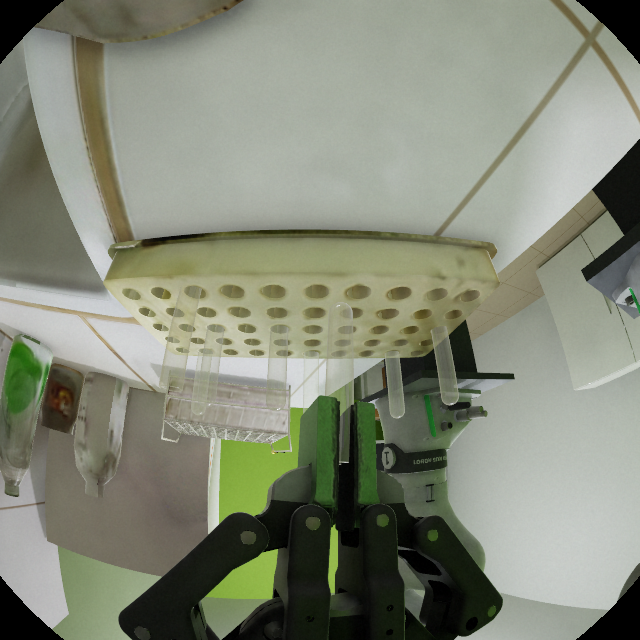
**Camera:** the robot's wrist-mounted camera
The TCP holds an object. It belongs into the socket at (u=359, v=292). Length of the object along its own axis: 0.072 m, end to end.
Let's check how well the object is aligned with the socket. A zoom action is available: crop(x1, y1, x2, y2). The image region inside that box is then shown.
crop(270, 270, 420, 420)
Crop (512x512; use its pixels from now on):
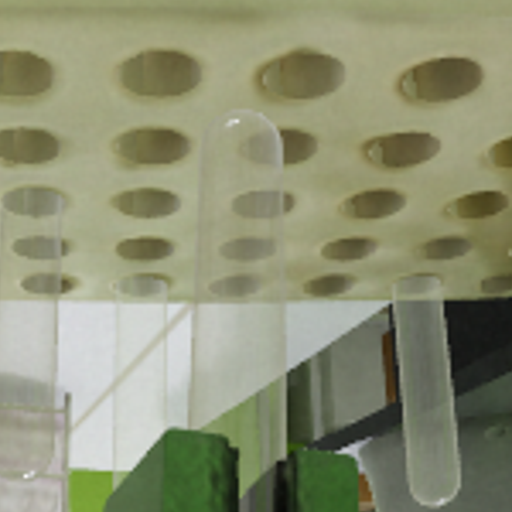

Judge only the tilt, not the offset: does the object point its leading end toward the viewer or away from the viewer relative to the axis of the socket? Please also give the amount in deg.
Away, 8°

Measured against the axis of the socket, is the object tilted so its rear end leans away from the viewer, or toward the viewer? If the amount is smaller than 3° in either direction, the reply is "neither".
Toward

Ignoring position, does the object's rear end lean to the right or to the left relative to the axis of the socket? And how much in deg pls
Left, 2°

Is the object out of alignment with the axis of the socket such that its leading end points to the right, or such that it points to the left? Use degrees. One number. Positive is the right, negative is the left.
2

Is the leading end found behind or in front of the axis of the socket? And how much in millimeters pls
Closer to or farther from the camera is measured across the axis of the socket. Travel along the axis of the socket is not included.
In front, 2.5 mm
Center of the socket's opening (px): (305, 76)
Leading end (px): (241, 117)
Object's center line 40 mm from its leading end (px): (237, 388)
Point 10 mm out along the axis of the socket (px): (310, 137)
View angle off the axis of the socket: 57°
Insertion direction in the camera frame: [-0.01, -0.89, 0.46]
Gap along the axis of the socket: 7.5 mm
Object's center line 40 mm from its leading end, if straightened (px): (253, 401)
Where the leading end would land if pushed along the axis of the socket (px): (239, 72)
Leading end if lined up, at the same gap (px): (309, 121)
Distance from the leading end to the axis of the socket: 9.7 mm
